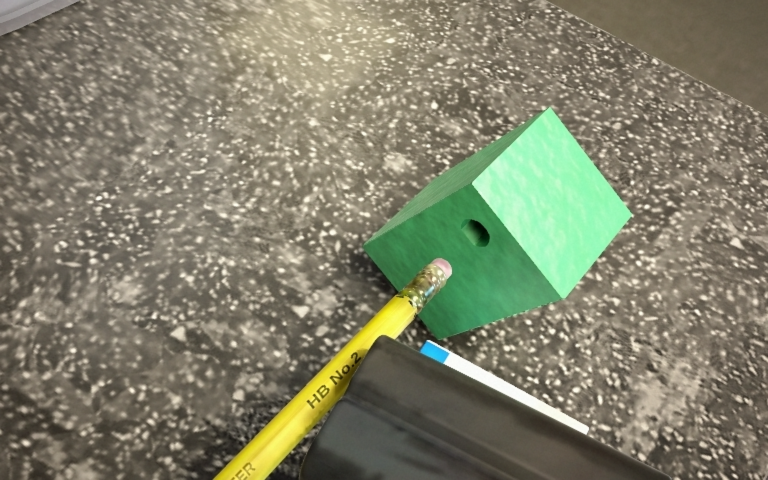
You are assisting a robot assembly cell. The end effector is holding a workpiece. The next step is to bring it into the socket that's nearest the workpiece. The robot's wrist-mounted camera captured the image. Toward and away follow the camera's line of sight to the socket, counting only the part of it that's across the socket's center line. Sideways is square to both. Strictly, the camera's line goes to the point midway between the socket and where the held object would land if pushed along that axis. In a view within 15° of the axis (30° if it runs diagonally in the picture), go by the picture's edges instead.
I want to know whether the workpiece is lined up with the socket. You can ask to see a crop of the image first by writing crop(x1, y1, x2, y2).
crop(350, 150, 520, 320)
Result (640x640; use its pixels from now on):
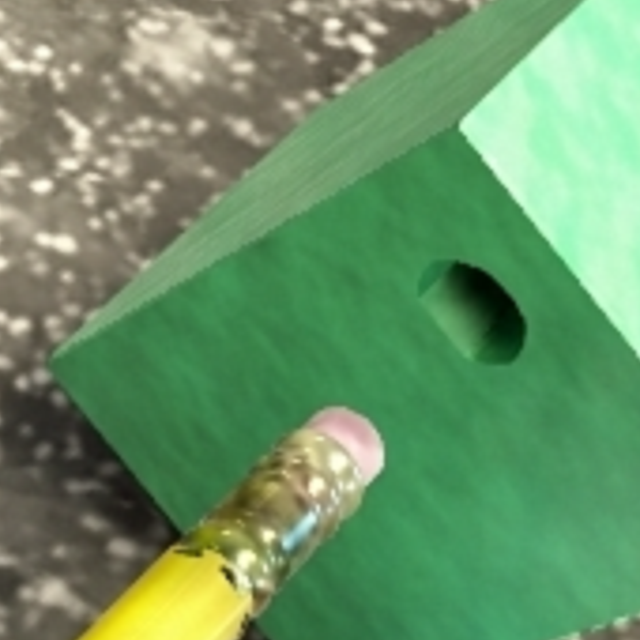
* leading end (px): [350, 439]
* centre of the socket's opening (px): [471, 312]
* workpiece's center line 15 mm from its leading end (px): [243, 550]
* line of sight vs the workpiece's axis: 45°
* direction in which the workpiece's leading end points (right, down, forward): [0.54, -0.49, 0.68]
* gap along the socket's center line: 16 mm
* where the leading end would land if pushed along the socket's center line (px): [474, 310]
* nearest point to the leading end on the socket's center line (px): [347, 441]
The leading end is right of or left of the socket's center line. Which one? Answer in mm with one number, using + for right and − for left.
0
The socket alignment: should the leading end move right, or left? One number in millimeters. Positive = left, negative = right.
0
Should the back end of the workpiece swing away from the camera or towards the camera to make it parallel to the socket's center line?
away
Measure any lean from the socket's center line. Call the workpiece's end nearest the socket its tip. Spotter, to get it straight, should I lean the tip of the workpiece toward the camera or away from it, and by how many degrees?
Toward the camera, 10°
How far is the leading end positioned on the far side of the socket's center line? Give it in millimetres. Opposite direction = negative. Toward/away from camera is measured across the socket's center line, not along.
0
